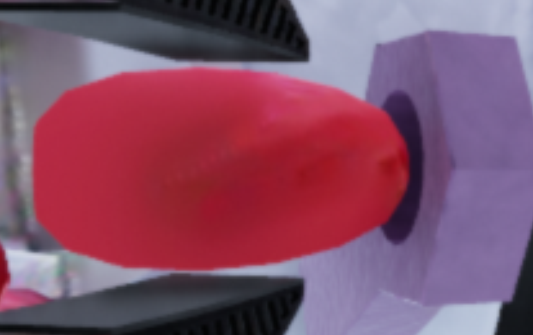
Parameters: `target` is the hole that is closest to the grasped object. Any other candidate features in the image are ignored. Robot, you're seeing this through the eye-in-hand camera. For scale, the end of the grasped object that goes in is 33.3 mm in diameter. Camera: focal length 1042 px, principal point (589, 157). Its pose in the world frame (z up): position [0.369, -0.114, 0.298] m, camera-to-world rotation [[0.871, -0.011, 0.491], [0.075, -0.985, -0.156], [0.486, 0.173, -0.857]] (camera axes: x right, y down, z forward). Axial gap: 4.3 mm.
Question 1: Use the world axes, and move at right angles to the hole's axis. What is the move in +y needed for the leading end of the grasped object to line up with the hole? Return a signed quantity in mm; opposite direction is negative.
-3.2

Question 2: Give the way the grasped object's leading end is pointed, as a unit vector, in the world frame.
[1.00, 0.01, 0.09]

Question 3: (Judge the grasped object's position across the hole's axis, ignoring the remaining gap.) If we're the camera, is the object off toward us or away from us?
toward us

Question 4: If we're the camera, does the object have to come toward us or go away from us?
away from us

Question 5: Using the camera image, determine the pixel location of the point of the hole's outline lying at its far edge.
(371, 166)

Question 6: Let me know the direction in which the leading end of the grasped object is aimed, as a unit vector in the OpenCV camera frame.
[0.91, 0.00, 0.41]

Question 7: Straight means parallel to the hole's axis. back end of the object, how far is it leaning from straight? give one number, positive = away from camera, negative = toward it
+5.6°

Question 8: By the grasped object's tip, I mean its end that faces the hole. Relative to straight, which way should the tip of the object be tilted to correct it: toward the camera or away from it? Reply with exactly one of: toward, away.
away

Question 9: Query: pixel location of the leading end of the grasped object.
(405, 166)

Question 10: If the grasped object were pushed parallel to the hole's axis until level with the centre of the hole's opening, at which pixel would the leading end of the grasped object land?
(424, 167)

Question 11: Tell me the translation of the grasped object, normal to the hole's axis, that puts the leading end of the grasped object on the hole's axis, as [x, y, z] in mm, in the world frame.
[-0.1, -3.2, -17.5]

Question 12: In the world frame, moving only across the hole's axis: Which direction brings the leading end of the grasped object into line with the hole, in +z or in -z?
-z

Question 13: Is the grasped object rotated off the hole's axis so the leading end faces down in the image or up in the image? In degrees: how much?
Up, 1.2°

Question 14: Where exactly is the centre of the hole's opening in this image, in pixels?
(395, 167)

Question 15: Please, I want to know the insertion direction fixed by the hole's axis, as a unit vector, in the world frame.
[1.00, -0.03, 0.00]
